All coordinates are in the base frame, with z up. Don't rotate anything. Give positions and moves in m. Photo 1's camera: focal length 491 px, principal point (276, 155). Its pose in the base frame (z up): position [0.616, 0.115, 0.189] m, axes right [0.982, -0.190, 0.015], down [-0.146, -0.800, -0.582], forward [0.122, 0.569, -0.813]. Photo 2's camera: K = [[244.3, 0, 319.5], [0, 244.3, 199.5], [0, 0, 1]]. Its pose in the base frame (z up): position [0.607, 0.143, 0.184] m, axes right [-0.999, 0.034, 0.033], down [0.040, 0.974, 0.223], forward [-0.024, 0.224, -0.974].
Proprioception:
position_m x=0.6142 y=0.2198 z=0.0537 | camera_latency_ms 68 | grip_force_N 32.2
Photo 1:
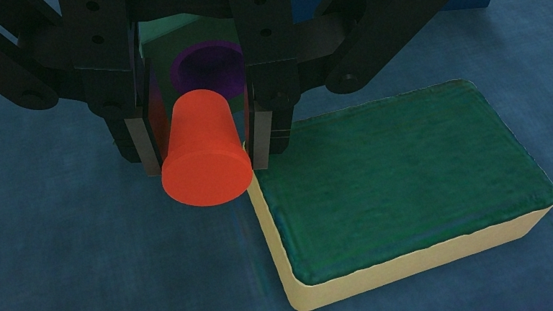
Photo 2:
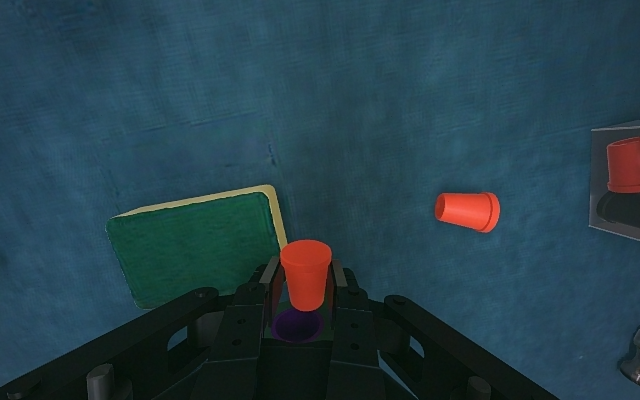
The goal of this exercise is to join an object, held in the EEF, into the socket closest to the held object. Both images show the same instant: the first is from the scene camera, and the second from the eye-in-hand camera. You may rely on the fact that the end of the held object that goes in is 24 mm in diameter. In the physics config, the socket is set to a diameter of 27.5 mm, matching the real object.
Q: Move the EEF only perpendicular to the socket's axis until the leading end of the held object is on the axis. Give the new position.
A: x=0.6207 y=0.2198 z=0.0558
